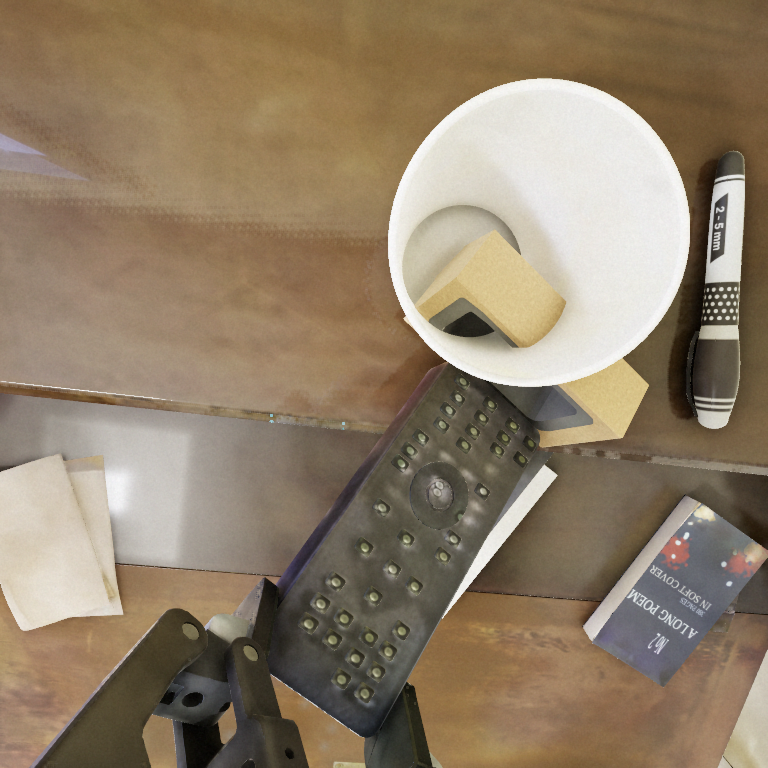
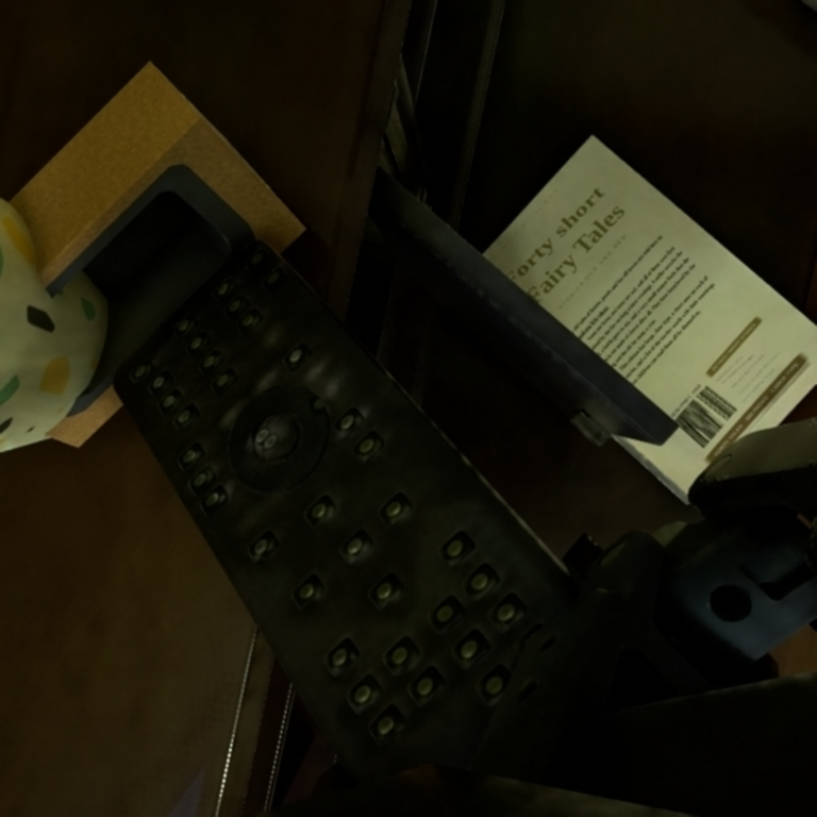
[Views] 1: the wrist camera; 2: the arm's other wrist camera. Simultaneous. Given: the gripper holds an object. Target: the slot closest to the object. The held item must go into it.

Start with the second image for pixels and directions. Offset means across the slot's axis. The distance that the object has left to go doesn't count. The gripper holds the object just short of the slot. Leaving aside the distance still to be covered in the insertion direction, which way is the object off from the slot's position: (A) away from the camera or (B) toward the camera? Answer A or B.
A
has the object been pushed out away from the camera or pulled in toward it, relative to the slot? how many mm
pushed out away from the camera, 20 mm
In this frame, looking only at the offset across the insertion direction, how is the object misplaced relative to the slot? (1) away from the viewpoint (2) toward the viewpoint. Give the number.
1
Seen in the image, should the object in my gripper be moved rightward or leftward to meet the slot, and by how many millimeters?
Leftward, 16 mm
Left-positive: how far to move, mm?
16 mm
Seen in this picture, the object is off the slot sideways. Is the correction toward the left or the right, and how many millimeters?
Toward the left, 16 mm
